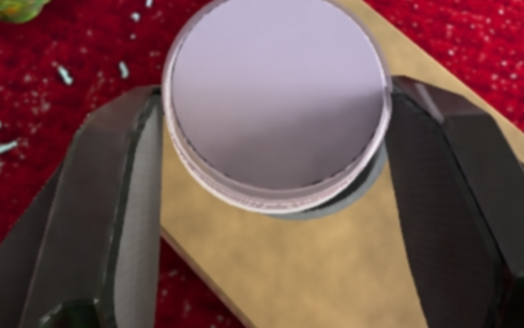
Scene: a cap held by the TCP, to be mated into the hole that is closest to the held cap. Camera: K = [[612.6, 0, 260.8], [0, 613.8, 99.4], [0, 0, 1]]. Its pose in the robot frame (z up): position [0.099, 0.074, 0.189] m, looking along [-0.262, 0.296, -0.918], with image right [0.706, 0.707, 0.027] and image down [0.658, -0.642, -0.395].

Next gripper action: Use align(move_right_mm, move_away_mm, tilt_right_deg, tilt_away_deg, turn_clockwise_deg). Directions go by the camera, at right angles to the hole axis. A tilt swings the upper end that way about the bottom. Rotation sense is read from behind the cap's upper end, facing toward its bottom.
align(4.7, 9.2, -1, 3, 0)

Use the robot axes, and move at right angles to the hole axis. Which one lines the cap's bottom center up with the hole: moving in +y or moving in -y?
+y

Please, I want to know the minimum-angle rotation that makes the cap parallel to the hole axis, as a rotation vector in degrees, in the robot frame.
[-2, -3, 0]

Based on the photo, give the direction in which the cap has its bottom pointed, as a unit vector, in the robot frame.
[-0.05, 0.03, -1.00]

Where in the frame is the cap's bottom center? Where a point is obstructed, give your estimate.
[273, 110]

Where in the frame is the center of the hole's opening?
[294, 123]

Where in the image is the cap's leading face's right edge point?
[376, 128]

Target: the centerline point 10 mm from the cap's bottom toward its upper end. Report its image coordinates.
[276, 90]

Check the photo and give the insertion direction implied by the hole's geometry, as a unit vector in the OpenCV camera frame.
[-0.03, 0.39, 0.92]

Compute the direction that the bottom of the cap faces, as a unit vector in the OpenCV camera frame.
[-0.04, 0.34, 0.94]

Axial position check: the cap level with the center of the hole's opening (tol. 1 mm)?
no

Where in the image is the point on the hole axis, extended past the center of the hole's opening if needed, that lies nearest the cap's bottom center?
[305, 69]

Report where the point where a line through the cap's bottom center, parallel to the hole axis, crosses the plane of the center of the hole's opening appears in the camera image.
[267, 157]

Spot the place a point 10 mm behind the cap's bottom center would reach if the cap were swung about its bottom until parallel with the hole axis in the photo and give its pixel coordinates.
[276, 87]
